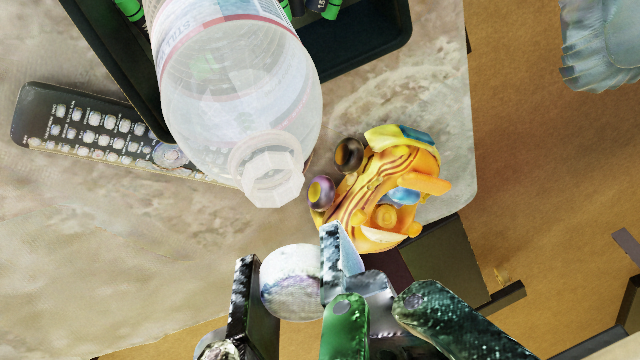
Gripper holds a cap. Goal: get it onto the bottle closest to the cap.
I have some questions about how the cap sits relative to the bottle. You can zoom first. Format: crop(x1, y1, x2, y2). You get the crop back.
crop(170, 90, 410, 330)
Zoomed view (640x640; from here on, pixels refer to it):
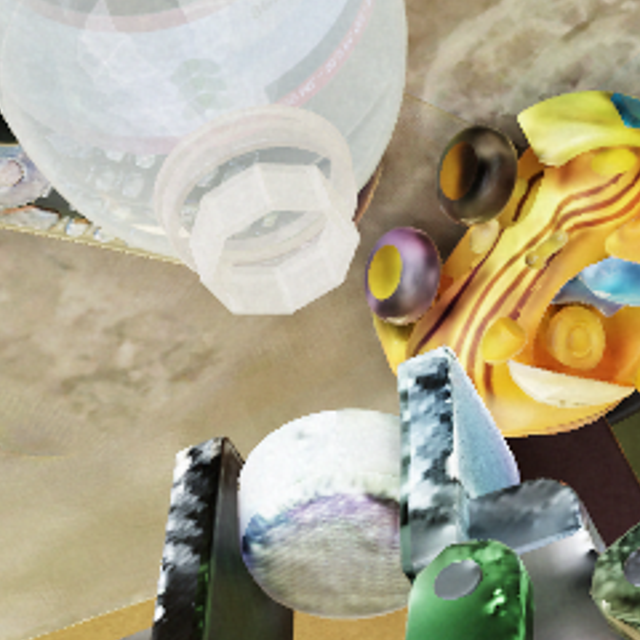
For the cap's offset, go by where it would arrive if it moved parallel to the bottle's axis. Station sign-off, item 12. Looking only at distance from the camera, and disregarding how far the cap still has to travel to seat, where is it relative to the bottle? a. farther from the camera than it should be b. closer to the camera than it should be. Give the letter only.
a
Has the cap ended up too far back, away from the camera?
Yes
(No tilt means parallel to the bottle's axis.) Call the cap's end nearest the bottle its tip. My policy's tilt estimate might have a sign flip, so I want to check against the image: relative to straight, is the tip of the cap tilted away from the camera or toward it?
The tip is tilted away from the camera.
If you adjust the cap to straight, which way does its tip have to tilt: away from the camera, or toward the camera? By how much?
Toward the camera, 10 degrees
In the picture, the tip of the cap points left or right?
right
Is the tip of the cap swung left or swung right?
It's swung right.
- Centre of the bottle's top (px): [281, 259]
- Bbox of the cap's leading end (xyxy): [239, 408, 456, 559]
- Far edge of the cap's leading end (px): [369, 557]
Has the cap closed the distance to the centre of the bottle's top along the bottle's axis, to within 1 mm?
No
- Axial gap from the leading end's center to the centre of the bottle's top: 31.2 mm
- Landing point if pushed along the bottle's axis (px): [283, 307]
